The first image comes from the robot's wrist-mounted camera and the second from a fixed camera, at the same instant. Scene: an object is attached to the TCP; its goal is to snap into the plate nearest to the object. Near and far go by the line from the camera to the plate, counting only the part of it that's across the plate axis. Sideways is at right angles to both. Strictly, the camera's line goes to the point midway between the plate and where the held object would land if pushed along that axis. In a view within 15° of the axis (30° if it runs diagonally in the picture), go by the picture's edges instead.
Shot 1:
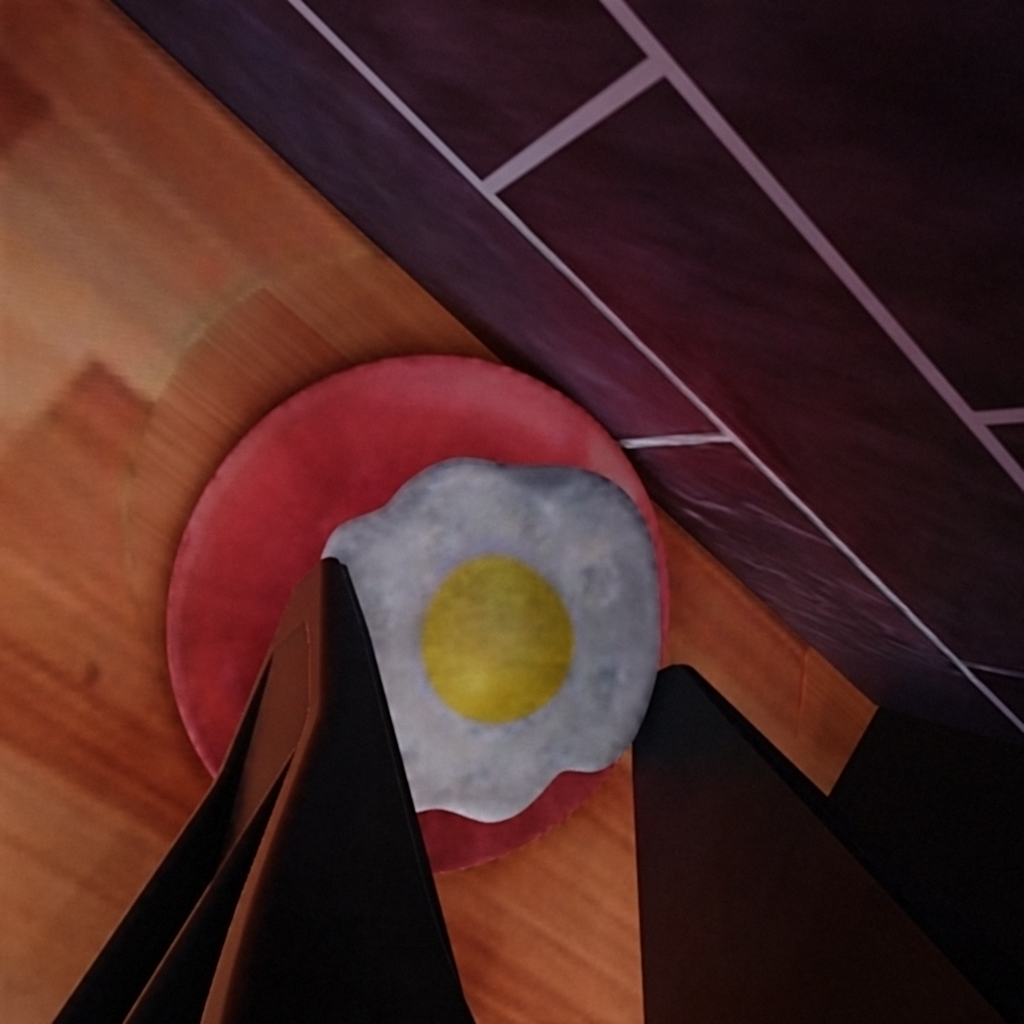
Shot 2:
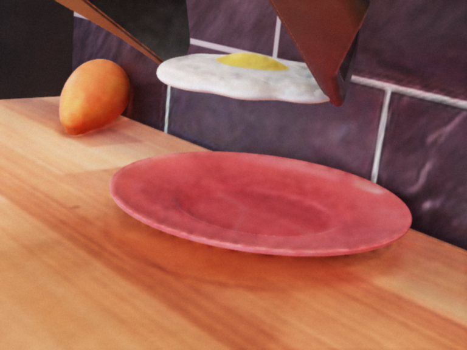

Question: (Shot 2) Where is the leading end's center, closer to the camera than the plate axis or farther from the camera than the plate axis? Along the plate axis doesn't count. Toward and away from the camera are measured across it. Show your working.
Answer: Shot 2: leading end at (251, 85), plate at (262, 193)
Shot 1: leading end at (484, 634), plate at (451, 620)
Let g be the gap along the axis, d the offset away from shot 2's camera, and s the offset to the right in shot 2
s ≈ -7.5 mm
In shot 2 it looks 33.6 mm out along the axis: 0.95 g + 0.31 d + 0.01 s = 33.6
In shot 1 it looks 0.2 mm across the axis (down is positive): -0.88 d - 0.48 s = 0.2
Solving: g = 34.2 mm, d = 3.9 mm
Answer: Farther

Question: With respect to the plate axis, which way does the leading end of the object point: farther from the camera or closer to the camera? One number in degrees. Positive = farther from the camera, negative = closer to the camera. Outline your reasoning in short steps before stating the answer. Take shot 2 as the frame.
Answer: If it were straight, the object would be seen about 81° from end-on
It's seen about 79° from end-on
Its tail end leans 81 - 79 = 2° closer to the camera, so its leading end points farther from the camera
Answer: 2

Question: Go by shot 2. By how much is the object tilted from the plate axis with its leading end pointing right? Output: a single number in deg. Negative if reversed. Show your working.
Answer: Leading end at (251, 85)
10 mm back along its center line: (254, 53)
If it were straight, that would be at (254, 53)
The difference has a component of 0.1 px left
At about 3.22 px/mm, that's 0.1 / 3.22 = 0.0 mm
Its tail end leans asin(0.0 / 10) = 0° that way
Answer: 0

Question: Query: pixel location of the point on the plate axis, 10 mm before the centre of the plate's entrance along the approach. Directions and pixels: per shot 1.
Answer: (472, 628)

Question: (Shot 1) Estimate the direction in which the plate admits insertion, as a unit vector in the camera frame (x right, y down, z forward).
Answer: [-0.41, -0.03, 0.91]

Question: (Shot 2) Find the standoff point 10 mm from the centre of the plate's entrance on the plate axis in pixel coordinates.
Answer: (266, 164)

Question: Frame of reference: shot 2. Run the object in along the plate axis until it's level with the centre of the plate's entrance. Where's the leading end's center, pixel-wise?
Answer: (240, 187)

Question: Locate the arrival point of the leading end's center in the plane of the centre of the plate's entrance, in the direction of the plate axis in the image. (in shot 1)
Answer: (410, 606)
